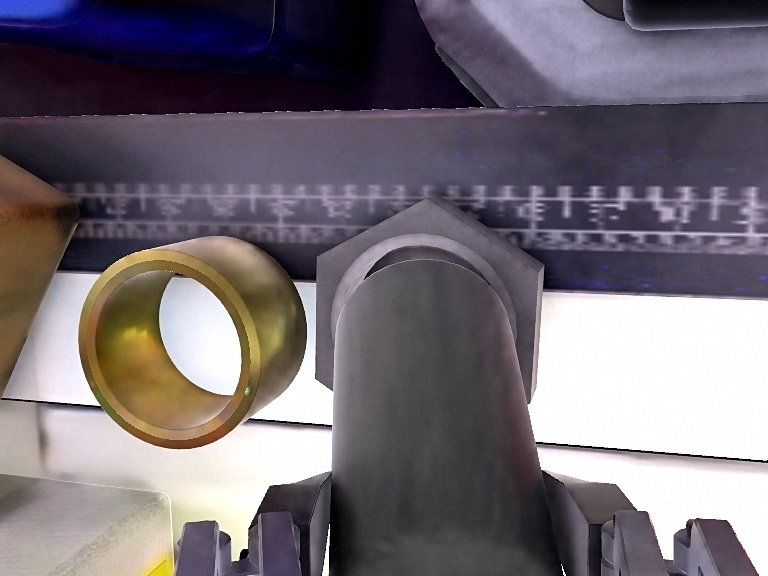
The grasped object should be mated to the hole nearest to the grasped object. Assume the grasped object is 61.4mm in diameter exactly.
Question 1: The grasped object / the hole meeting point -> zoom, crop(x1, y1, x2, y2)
crop(80, 100, 550, 570)
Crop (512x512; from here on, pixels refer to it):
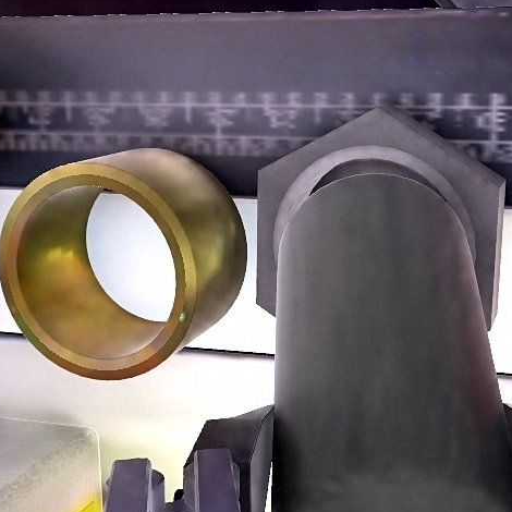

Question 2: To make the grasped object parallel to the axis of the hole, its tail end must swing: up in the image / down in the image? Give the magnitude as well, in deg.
up, 16.8 degrees

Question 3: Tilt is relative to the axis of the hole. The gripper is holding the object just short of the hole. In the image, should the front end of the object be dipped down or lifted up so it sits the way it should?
down

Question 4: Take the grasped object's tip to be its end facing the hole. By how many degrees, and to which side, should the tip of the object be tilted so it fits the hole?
15.9° to the right

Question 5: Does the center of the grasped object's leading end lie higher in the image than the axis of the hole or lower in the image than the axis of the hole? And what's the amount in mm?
higher, 0.8 mm

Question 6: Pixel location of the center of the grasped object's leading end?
[373, 256]

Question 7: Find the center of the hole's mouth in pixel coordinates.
[371, 249]

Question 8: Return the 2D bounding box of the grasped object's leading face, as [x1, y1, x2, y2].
[279, 171, 466, 334]

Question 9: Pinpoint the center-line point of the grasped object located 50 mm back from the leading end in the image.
[381, 346]

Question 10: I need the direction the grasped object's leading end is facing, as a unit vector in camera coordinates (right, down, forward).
[-0.01, -0.45, 0.89]

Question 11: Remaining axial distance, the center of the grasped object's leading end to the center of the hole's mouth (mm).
14.0 mm

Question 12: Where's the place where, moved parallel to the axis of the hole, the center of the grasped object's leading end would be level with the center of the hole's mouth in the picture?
[382, 247]

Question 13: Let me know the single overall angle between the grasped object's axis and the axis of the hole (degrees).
23.4 degrees
